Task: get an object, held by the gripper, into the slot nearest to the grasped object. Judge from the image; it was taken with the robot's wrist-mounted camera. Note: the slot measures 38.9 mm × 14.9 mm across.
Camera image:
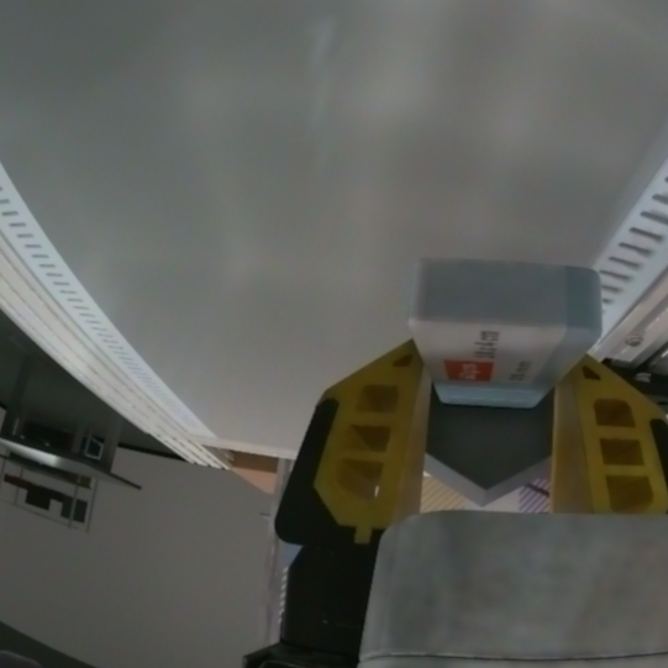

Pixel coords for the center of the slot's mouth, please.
[488, 391]
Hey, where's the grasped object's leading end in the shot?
[488, 388]
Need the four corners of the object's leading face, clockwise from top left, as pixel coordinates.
[445, 369], [533, 374], [531, 408], [442, 403]
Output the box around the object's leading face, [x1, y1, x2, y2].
[442, 369, 533, 408]
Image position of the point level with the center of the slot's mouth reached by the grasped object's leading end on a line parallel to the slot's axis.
[488, 390]
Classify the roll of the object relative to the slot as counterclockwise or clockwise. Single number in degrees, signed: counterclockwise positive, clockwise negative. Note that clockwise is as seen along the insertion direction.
-1
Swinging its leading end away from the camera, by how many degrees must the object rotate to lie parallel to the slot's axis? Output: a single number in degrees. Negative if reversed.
-14
